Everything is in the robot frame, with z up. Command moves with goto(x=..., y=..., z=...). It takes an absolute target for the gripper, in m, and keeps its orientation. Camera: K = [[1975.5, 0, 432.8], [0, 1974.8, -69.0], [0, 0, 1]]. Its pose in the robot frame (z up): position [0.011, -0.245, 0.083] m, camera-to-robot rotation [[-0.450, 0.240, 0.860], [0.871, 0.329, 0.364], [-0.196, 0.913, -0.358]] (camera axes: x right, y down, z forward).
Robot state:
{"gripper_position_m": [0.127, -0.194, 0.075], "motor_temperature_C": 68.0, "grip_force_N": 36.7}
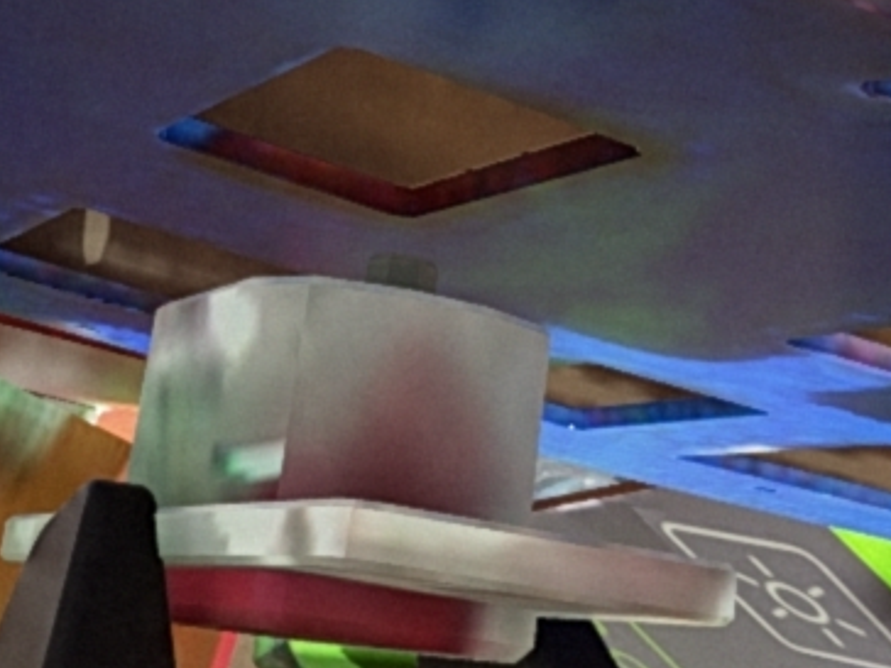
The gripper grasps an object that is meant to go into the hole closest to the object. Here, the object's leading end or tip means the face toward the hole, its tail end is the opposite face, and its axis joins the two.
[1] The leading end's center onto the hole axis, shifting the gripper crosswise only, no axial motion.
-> goto(x=0.126, y=-0.195, z=0.075)
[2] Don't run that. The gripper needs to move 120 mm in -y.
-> goto(x=0.127, y=-0.314, z=0.075)
